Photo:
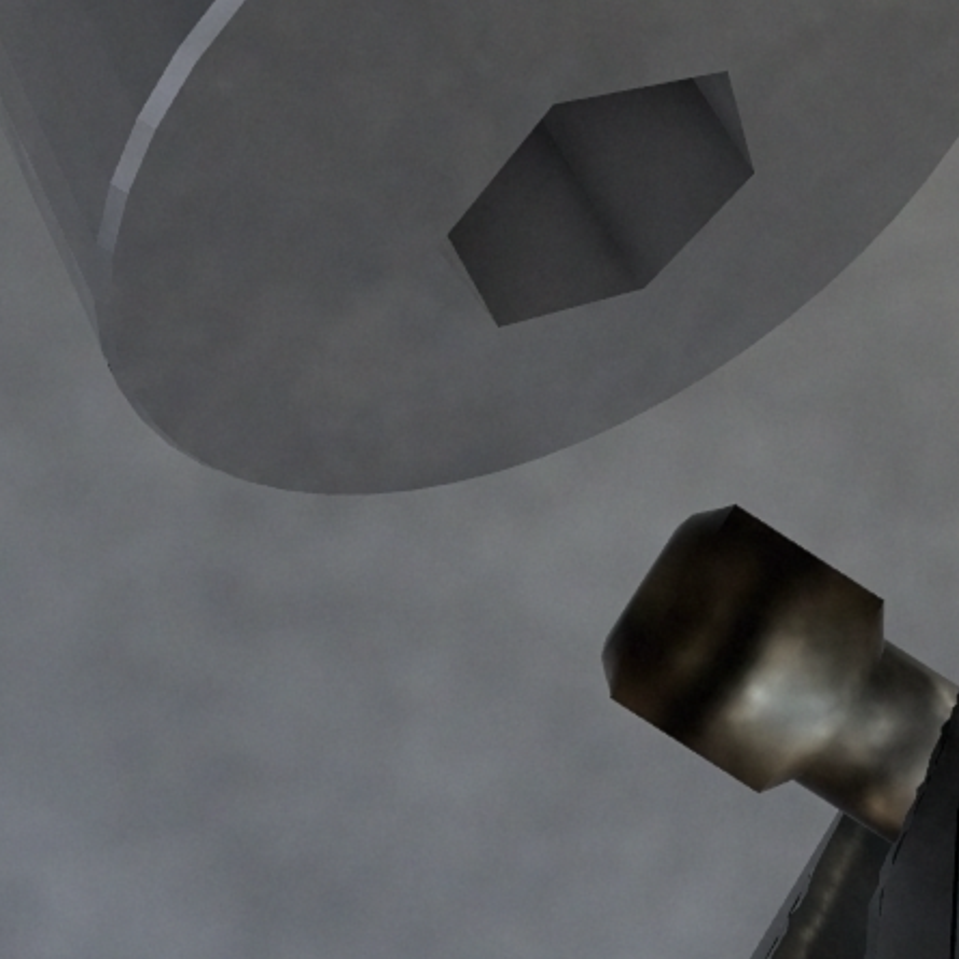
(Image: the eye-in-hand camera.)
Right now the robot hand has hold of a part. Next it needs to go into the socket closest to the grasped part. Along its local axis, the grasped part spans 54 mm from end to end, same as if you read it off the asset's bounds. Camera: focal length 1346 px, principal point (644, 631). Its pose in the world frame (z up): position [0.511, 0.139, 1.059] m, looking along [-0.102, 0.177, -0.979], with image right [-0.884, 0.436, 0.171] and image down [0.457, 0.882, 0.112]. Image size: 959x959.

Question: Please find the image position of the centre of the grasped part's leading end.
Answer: (641, 582)
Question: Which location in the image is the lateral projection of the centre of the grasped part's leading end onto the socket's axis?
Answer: (735, 424)
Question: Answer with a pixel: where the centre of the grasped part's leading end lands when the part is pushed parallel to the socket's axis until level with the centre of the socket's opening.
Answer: (538, 397)
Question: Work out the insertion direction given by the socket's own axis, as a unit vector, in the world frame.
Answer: [0.00, -0.90, -0.44]
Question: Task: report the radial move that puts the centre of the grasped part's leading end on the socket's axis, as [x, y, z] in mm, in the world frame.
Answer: [-6.9, -8.2, 16.9]
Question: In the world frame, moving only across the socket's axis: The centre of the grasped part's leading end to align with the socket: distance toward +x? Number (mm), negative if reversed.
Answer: -6.9
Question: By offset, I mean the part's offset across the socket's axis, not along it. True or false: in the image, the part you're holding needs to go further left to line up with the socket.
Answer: False
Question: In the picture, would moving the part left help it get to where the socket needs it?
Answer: No
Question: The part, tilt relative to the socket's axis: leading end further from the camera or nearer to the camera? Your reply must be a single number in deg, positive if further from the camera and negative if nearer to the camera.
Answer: -19
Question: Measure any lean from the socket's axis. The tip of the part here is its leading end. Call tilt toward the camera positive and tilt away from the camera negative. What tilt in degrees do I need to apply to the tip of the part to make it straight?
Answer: -19°
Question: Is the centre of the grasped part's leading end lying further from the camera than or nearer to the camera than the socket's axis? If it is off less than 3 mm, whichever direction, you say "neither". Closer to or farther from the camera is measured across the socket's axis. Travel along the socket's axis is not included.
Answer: further
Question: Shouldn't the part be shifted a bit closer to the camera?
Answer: Yes
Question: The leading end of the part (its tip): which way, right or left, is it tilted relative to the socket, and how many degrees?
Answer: Left, 27°
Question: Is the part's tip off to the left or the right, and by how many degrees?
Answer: The left, 27°
